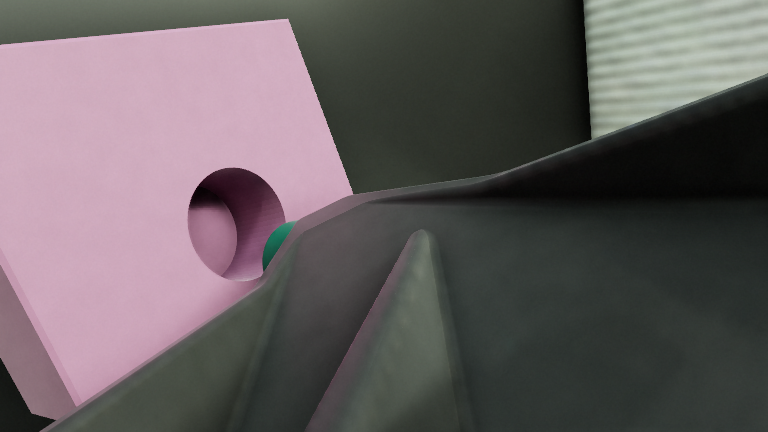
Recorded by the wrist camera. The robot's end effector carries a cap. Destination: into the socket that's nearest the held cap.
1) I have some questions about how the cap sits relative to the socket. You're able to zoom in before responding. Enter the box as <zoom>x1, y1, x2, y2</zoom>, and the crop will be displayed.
<zoom>70, 102, 400, 432</zoom>
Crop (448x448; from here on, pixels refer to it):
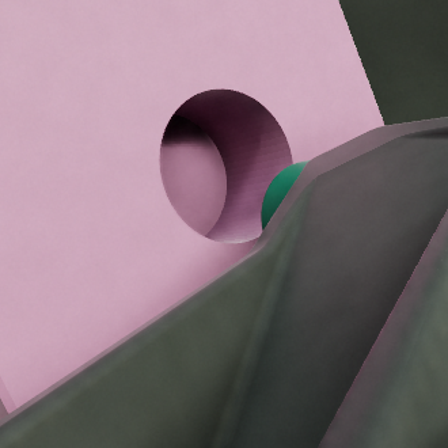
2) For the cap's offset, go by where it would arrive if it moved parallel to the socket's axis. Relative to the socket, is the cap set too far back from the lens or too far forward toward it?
Too far back from the lens, 10.2 mm.
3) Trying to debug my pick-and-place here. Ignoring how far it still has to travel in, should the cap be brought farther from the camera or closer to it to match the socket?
Closer
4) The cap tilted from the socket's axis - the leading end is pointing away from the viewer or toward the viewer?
away
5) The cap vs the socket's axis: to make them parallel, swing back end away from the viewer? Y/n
yes
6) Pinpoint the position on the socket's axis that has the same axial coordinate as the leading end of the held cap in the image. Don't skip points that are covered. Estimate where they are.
[242, 162]
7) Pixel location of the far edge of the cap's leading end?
[348, 206]
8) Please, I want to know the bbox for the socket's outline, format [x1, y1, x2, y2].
[159, 89, 293, 243]
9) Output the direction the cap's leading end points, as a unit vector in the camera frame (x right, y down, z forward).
[-0.72, 0.07, 0.69]
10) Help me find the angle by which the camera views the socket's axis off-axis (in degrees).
36 degrees
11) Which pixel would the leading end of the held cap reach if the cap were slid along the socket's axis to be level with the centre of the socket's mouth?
[296, 217]
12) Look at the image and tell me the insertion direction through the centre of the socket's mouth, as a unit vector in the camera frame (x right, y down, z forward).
[-0.77, 0.15, 0.62]
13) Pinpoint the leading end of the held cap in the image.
[306, 215]
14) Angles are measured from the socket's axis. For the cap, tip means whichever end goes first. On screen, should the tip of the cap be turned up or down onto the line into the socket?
down
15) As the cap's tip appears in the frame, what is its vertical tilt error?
Tip tilted up
